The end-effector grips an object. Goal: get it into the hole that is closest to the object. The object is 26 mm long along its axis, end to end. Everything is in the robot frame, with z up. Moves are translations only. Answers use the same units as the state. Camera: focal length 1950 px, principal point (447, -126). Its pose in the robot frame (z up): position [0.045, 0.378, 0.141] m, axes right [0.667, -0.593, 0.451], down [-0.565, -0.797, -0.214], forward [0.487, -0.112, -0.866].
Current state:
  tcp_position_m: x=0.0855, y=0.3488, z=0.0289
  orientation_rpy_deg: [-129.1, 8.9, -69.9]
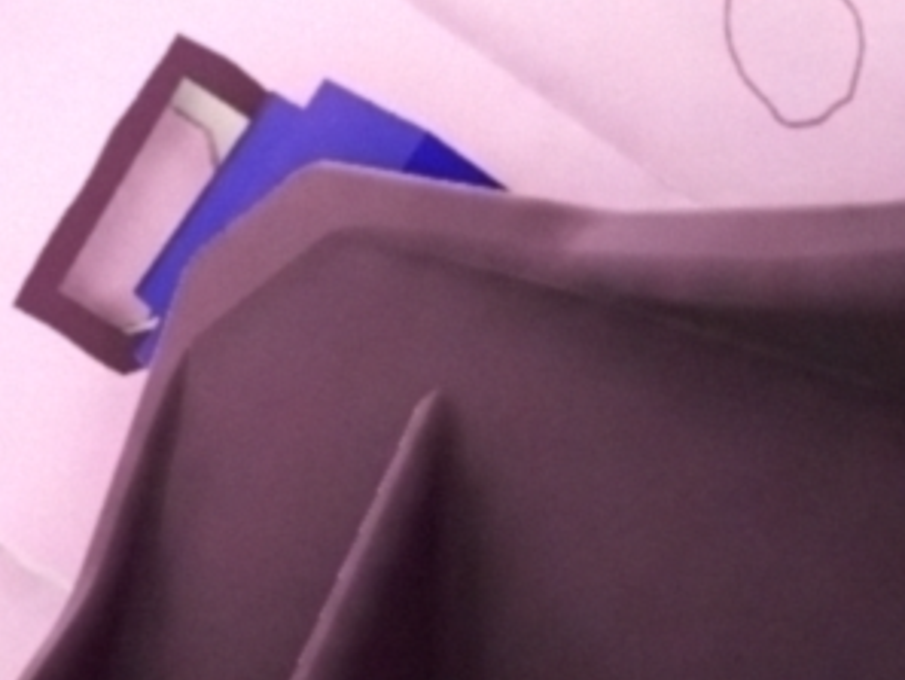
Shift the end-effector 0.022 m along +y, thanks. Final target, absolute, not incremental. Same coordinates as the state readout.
x=0.0855, y=0.3708, z=0.0289
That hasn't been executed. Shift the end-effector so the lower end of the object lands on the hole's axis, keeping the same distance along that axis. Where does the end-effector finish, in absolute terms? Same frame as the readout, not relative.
x=0.0843, y=0.3509, z=0.0289
